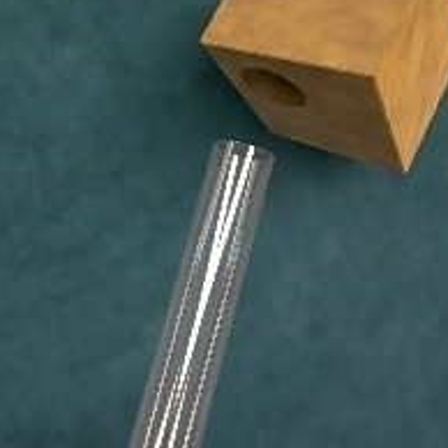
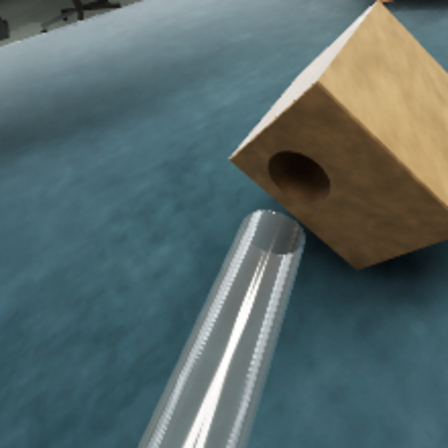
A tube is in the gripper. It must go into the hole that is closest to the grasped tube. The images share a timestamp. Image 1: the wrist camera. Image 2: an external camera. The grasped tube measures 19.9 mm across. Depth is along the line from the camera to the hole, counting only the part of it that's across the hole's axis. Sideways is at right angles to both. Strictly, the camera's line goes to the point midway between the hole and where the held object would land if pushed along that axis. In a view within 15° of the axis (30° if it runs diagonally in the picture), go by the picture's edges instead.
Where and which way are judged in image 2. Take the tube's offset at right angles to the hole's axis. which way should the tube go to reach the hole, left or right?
left

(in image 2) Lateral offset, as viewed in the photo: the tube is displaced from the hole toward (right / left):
Right

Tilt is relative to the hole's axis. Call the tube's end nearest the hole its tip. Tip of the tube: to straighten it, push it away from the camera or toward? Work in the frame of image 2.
Toward

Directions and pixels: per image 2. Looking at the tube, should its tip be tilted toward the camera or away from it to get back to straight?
toward

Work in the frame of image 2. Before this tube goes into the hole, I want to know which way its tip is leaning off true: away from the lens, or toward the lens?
Away from the lens

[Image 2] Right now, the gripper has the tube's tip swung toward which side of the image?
Left

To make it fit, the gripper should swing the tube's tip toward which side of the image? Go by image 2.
Right
